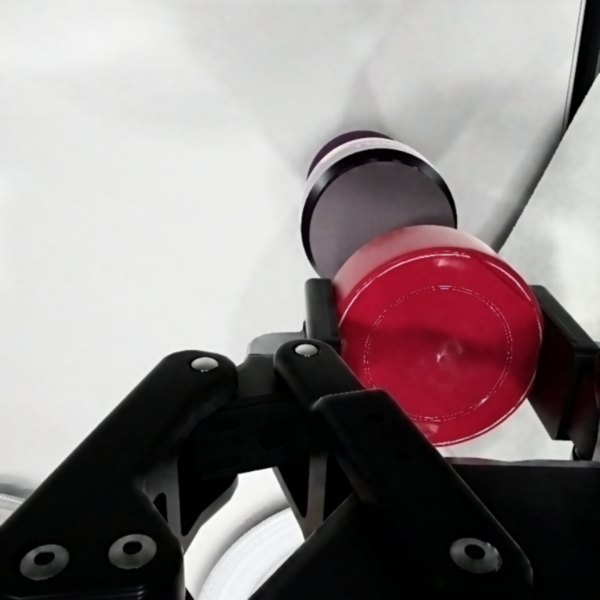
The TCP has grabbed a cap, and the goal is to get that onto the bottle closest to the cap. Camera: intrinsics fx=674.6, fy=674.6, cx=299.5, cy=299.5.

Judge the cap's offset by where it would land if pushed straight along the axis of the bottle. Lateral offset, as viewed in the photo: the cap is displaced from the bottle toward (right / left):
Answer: Right
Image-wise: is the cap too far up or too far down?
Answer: Too far down
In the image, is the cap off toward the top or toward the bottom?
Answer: Bottom
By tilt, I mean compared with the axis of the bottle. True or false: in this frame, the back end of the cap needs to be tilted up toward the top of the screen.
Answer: True
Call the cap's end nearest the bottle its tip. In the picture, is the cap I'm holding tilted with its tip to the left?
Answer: Yes
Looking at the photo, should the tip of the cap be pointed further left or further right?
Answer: It should be pointed further right.
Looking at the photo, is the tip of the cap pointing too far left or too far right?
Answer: It's pointing too far left.
